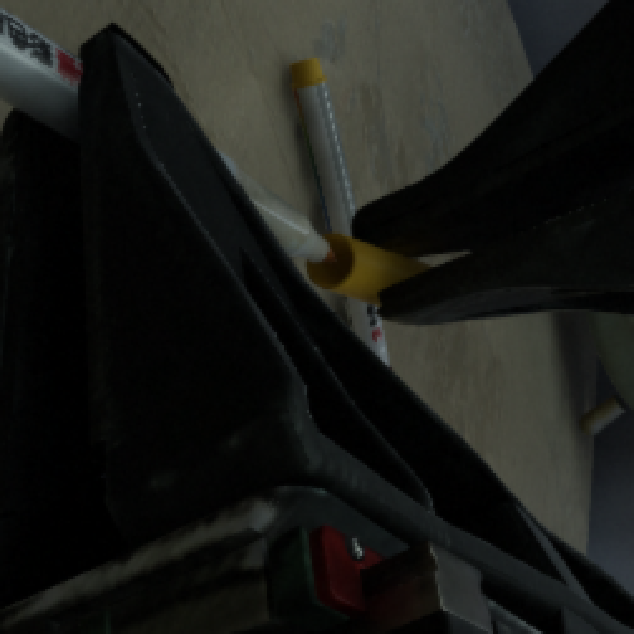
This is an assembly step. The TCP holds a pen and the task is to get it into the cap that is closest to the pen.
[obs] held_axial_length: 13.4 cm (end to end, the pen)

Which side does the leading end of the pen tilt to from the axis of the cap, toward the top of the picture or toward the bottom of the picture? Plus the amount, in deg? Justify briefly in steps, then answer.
Leading end at x=332, y=259
50 mm back along its center line: x=146, y=144
If it were straight, that would be at x=162, y=202
The difference has a component of 51.2 px toward the top of the picture
At about 6.97 px/mm, that's 51.2 / 6.97 = 7.3 mm
Its tail end leans asin(7.3 / 50) = 8° that way, so its leading end points toward the bottom of the picture
Answer: 8° down
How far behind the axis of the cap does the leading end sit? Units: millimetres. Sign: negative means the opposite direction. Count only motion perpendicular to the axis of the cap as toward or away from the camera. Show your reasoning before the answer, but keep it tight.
Leading end at x=332, y=259, cap at x=330, y=260
Gap along the axis ≈ 13.3 mm
Pushed straight in, it lands at x=367, y=271
Its miss has a component of 38.2 px toward the viewer
Scale that way ≈ 4.64 px/mm
Offset = 38.2 / 4.64 = 8.2 mm
Answer: -8.2
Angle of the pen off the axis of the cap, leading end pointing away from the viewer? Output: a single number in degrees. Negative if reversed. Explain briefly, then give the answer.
Leading end at x=332, y=259
50 mm back along its center line: x=146, y=144
If it were straight, that would be at x=162, y=202
The difference has a component of 38.6 px away from the viewer
At about 5.35 px/mm, that's 38.6 / 5.35 = 7.2 mm
Its tail end leans asin(7.2 / 50) = 8° that way, so its leading end points toward the viewer
Answer: -8
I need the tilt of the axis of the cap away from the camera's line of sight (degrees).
30
